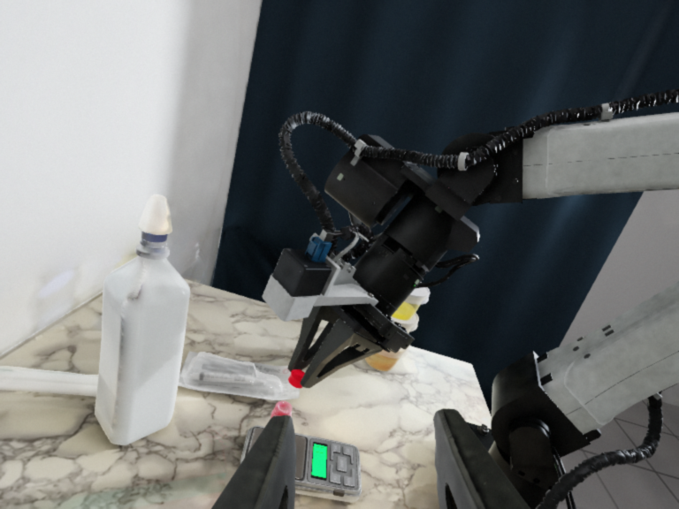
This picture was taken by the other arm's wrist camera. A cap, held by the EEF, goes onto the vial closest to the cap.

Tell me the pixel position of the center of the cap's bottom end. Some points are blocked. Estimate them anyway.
[295, 382]
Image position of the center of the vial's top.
[284, 406]
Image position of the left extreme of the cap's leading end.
[288, 378]
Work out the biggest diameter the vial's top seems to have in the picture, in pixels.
17 px
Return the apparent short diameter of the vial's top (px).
12 px
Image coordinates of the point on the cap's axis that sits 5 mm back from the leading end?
[298, 378]
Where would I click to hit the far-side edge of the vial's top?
[285, 400]
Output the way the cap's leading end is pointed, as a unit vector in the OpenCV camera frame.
[-0.50, 0.84, 0.23]
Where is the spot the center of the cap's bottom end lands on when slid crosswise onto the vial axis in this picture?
[288, 390]
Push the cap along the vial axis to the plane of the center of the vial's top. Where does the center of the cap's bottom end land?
[291, 398]
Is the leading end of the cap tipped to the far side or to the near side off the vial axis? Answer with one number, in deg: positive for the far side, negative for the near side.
-6
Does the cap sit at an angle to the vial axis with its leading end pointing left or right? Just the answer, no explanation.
left
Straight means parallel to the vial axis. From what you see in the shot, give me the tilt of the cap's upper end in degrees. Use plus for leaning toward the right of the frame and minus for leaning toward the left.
14°
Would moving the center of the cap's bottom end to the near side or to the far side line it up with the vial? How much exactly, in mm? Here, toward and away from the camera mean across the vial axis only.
near side, 13 mm
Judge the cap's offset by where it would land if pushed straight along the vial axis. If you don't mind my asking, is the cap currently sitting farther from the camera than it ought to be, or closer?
farther
